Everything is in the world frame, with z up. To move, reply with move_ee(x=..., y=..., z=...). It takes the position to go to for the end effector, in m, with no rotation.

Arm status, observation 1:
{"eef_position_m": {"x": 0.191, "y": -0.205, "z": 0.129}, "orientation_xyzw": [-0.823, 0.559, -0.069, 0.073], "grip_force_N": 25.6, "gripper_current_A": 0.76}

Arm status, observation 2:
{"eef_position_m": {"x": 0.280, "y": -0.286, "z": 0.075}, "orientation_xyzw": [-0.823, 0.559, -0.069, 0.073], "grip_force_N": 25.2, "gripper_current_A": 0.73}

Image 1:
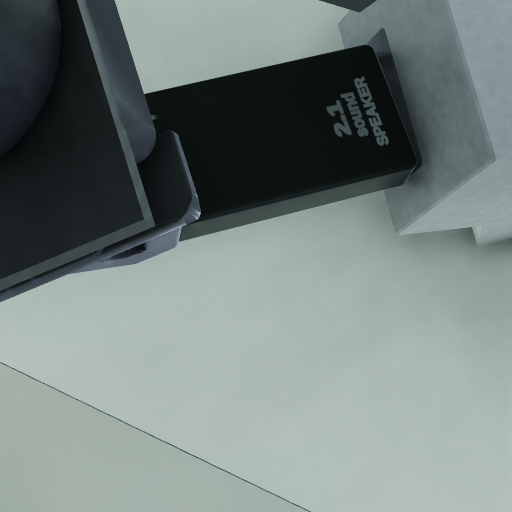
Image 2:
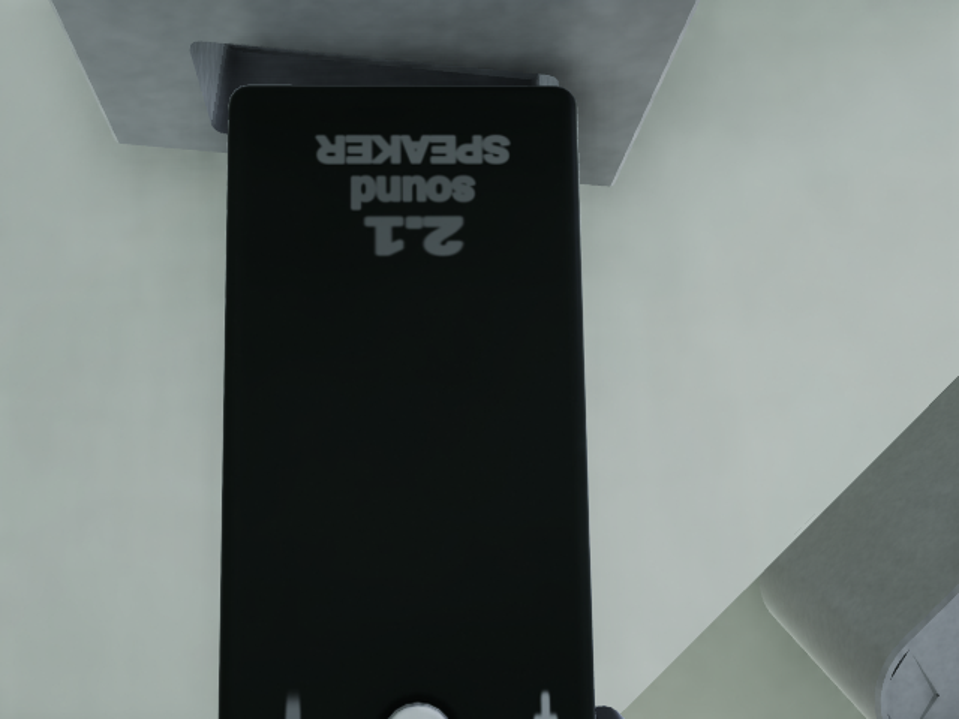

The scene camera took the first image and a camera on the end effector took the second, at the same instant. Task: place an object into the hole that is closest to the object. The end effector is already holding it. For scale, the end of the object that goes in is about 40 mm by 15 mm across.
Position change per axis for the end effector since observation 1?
{"x": 0.089, "y": -0.081, "z": -0.054}

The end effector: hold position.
move_ee(x=0.280, y=-0.286, z=0.075)

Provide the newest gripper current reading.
0.73 A
